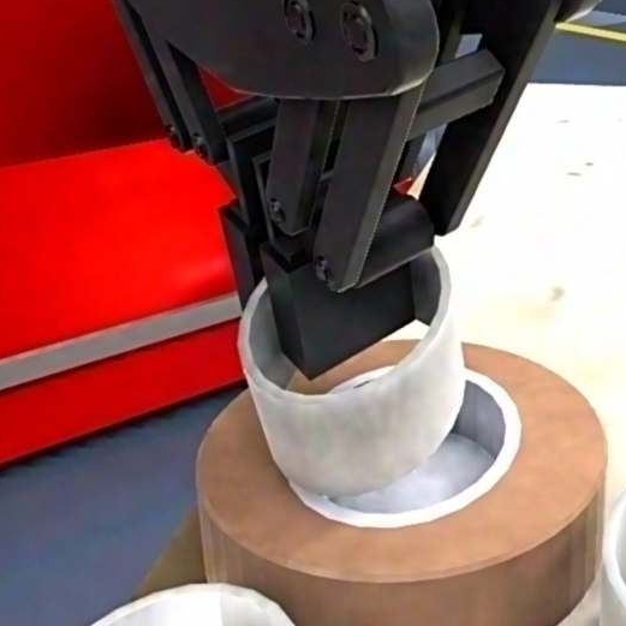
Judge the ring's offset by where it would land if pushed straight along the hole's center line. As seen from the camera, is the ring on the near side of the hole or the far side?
far
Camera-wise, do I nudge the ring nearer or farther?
nearer
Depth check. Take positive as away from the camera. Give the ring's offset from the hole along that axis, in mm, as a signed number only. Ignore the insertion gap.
+2.5
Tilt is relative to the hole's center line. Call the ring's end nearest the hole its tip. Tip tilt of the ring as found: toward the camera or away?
As found, the tip is tilted 16.2° away from the camera.
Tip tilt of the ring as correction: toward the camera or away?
As correction, the tip should be tilted 16.2° toward the camera.
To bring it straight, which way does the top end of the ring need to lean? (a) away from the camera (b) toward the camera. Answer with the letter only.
a
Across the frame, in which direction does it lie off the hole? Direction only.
left
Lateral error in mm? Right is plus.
-5.1 mm
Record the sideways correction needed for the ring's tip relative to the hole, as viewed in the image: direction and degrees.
Left, 7.1°
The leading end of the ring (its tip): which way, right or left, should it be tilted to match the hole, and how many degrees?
Left, 7.1°
